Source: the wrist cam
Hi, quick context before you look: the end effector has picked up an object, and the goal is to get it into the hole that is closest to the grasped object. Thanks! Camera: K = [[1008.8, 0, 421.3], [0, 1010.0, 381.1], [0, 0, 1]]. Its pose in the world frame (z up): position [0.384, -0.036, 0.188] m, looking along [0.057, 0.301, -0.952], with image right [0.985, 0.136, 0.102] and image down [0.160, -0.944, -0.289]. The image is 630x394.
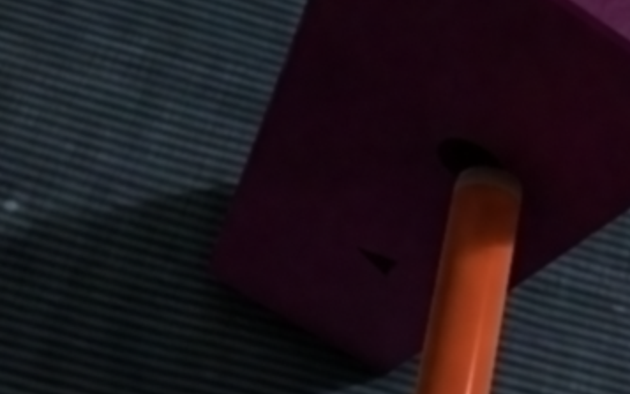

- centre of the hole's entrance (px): (470, 163)
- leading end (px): (489, 184)
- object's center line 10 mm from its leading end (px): (476, 255)
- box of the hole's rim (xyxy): [436, 138, 505, 187]
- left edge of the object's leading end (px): (457, 175)
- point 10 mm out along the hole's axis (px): (437, 227)
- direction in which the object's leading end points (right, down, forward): [0.18, -0.93, 0.33]
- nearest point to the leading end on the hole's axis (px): (461, 180)

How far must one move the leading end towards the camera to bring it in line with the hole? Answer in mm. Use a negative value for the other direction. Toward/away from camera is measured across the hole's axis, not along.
-2.4

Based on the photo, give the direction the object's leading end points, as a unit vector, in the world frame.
[0.04, 1.00, -0.02]

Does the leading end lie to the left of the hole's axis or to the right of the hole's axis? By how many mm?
3.3 mm right

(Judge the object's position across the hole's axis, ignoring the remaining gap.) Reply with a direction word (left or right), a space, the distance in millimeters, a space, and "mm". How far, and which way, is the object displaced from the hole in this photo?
right 3.3 mm

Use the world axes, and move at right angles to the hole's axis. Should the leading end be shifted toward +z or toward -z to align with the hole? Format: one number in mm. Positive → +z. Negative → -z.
-2.2

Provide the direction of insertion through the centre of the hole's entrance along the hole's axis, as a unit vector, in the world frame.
[0.30, 0.95, 0.00]
